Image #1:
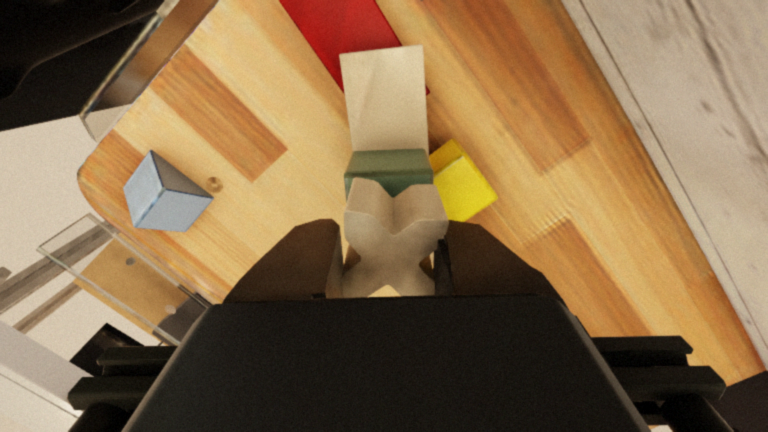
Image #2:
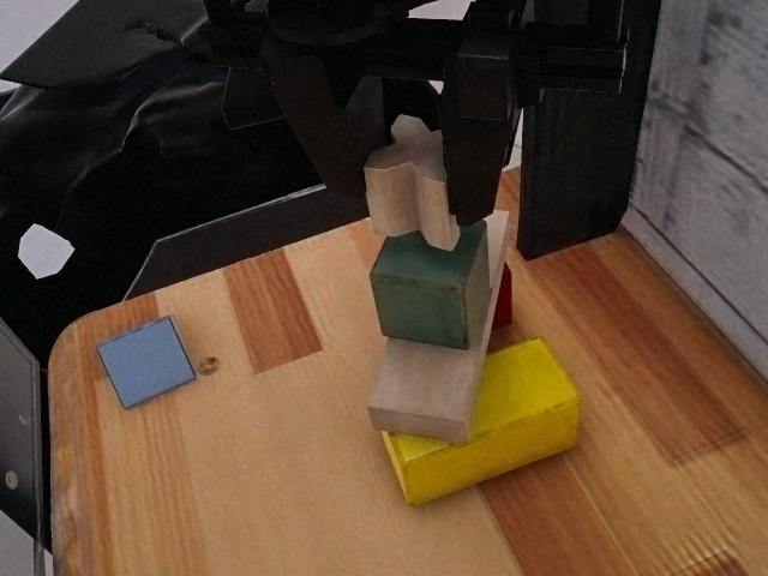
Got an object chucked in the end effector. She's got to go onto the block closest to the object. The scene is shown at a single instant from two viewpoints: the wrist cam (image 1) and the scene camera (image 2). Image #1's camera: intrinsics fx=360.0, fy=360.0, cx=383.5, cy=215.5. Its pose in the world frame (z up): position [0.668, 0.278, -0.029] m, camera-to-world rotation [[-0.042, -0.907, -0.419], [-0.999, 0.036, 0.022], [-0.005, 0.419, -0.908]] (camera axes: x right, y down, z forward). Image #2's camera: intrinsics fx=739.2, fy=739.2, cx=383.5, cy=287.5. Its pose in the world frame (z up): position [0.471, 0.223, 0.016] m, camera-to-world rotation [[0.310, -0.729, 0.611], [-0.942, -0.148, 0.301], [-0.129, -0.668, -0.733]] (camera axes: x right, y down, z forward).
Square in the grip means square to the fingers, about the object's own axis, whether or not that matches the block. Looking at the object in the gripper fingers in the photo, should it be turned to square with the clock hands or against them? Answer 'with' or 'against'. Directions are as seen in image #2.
against
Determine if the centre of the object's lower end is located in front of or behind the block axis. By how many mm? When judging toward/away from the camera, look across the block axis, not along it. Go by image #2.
behind, 2.8 mm
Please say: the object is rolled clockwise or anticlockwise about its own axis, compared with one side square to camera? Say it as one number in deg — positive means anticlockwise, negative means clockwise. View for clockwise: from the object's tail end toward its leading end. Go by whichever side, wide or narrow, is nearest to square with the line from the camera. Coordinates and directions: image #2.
-29
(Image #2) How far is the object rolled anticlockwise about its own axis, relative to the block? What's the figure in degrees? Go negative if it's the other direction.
-8
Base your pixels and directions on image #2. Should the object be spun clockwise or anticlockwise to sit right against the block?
anticlockwise
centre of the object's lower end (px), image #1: [390, 218]
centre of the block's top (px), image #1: [390, 214]
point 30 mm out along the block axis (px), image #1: [391, 262]
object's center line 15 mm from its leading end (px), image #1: [390, 242]
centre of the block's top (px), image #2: [428, 246]
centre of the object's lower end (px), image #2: [429, 214]
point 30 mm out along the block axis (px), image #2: [419, 166]
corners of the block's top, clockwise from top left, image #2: [397, 207], [488, 218], [464, 290], [366, 275]
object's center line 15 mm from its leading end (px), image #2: [424, 174]
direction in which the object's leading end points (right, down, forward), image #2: [0.13, 0.67, 0.73]
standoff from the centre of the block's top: 9.8 mm
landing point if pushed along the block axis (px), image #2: [432, 239]
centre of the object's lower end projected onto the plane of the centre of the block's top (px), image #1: [390, 206]
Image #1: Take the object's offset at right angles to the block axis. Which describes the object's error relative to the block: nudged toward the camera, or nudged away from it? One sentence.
It's nudged toward the camera.
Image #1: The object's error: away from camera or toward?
Toward the camera.
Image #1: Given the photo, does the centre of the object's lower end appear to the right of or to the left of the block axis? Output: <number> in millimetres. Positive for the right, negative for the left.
0.1
